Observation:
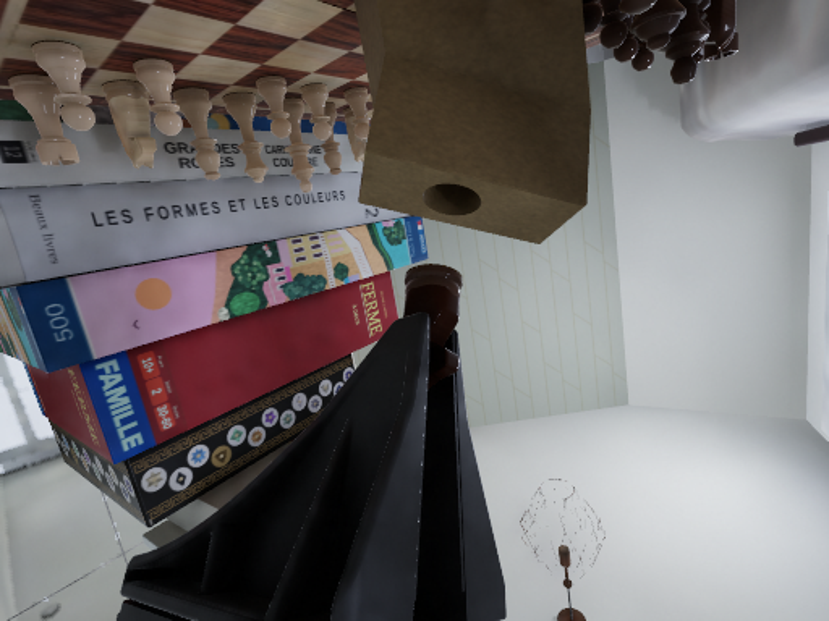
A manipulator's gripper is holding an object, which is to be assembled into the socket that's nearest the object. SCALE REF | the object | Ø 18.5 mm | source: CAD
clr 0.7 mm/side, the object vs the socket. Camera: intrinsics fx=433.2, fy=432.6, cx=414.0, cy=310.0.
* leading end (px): (433,277)
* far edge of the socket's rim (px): (449,214)
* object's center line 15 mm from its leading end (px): (431,321)
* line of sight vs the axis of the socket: 59.2°
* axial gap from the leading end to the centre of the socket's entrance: 28.4 mm
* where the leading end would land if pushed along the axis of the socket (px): (445,199)
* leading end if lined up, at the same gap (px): (440,278)

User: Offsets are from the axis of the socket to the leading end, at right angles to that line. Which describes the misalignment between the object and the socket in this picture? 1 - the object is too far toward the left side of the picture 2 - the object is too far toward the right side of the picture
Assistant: 1

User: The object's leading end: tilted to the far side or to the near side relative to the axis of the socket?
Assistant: far side

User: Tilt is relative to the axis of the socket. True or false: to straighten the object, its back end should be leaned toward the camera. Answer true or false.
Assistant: false
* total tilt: 8.3°
